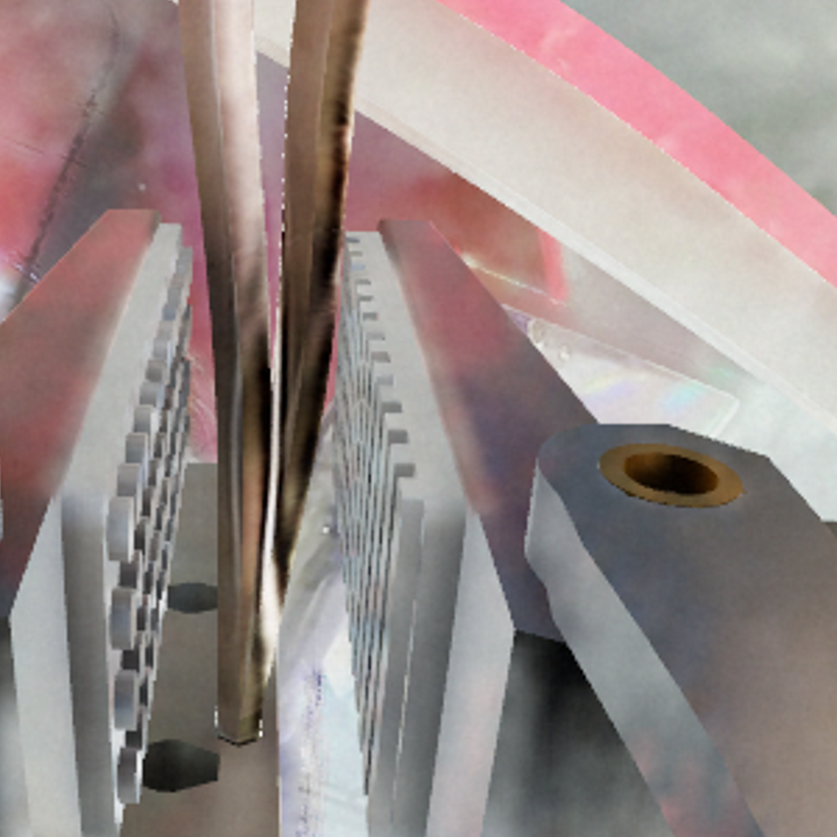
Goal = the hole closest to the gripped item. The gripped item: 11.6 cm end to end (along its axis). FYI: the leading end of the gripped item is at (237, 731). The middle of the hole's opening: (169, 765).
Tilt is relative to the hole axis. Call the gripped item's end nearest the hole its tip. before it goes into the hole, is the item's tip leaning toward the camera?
no

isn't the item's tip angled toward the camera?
no

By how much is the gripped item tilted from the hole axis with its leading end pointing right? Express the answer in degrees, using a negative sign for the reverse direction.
-1

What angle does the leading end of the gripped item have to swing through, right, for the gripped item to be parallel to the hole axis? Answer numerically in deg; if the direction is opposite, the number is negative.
+1

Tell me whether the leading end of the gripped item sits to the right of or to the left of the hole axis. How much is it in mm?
7.1 mm right

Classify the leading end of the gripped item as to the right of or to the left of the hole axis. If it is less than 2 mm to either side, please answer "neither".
Right

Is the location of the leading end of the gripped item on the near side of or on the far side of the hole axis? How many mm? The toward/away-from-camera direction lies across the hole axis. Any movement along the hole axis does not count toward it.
5.2 mm to the far side

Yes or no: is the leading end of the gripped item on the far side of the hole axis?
Yes
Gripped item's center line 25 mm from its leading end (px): (251, 532)
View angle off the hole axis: 58°
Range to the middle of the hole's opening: 12.8 cm
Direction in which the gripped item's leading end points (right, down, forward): [-0.09, 0.87, 0.49]
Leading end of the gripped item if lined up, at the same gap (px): (169, 754)
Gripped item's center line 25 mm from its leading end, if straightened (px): (246, 512)
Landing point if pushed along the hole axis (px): (237, 741)
